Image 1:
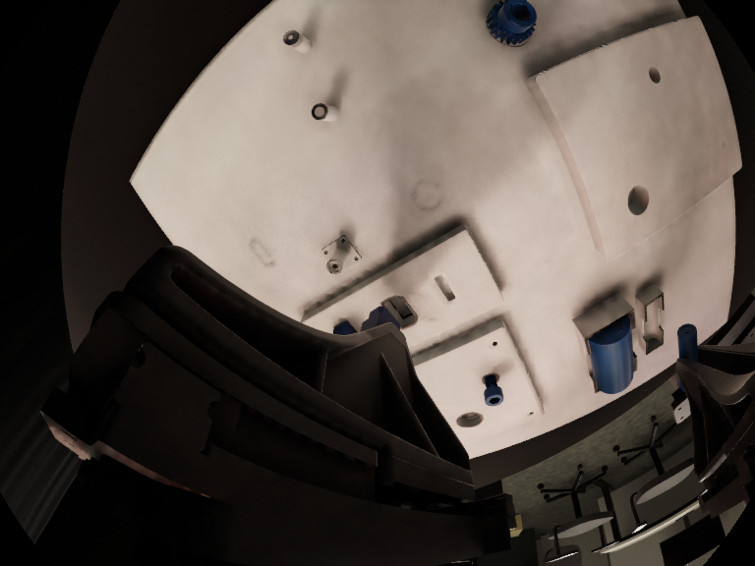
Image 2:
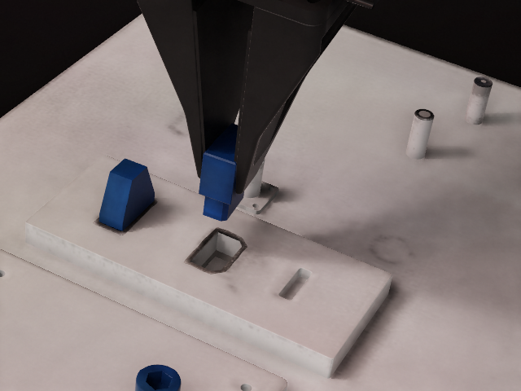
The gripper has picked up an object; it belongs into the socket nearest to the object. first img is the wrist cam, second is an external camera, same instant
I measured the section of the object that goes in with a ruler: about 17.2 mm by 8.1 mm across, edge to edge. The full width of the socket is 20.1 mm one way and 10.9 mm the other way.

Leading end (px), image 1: [386, 319]
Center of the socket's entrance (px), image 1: [400, 312]
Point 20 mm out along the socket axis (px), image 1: [398, 334]
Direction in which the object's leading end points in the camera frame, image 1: [0.11, -0.48, 0.87]
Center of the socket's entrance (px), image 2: [218, 251]
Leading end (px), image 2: [224, 204]
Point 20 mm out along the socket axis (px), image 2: [224, 205]
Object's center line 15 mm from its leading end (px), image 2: [228, 169]
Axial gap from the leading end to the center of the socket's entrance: 13.7 mm
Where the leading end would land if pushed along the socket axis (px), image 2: [219, 236]
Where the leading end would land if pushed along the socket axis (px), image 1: [388, 305]
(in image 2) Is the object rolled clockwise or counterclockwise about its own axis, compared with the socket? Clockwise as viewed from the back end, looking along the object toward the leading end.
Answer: Counterclockwise
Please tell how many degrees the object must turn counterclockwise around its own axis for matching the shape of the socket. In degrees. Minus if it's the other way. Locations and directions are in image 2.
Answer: -5
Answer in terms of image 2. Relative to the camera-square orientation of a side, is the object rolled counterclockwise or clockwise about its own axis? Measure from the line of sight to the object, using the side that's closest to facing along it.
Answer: Clockwise
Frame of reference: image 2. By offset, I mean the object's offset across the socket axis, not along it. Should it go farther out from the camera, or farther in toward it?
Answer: Farther in toward the camera, 8.3 mm.
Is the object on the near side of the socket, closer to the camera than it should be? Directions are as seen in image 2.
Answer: No
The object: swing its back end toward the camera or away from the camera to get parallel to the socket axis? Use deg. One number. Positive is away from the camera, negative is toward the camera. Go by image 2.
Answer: 0
